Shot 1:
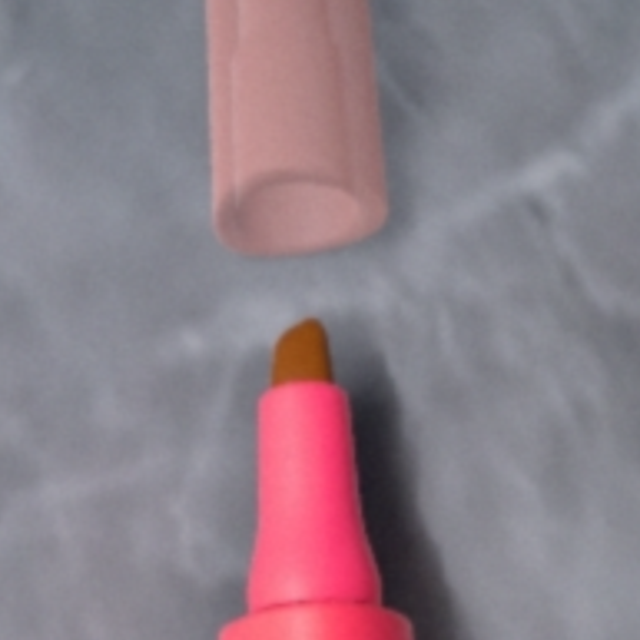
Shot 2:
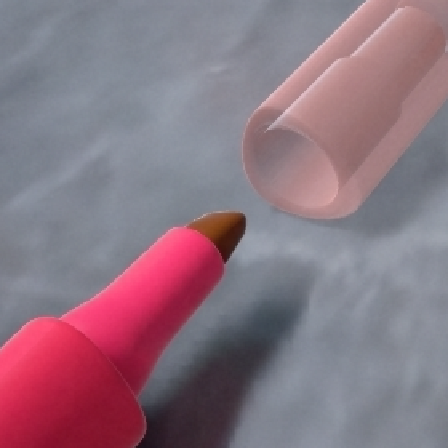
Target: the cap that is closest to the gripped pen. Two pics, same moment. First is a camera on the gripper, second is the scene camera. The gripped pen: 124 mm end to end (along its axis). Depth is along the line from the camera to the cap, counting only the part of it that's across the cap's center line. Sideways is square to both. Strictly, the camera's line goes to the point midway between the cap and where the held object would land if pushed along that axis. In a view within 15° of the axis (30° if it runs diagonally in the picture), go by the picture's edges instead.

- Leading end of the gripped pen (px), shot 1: (304, 317)
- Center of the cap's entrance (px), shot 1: (296, 216)
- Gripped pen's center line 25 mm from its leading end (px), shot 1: (320, 605)
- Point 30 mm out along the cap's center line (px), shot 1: (316, 543)
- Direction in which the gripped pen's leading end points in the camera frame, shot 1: [-0.05, -0.96, 0.27]
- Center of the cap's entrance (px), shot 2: (295, 169)
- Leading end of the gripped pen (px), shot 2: (239, 213)
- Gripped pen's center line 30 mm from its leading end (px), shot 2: (57, 406)
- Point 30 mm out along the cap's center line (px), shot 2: (133, 348)
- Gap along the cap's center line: 0.0108 m
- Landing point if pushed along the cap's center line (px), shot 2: (293, 154)
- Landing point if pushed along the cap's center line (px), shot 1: (297, 204)
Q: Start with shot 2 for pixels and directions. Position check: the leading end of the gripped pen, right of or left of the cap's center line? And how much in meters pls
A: Left, 0.0013 m
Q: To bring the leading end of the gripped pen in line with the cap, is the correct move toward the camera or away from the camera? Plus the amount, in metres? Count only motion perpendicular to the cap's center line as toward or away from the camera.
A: Away, 0.0017 m
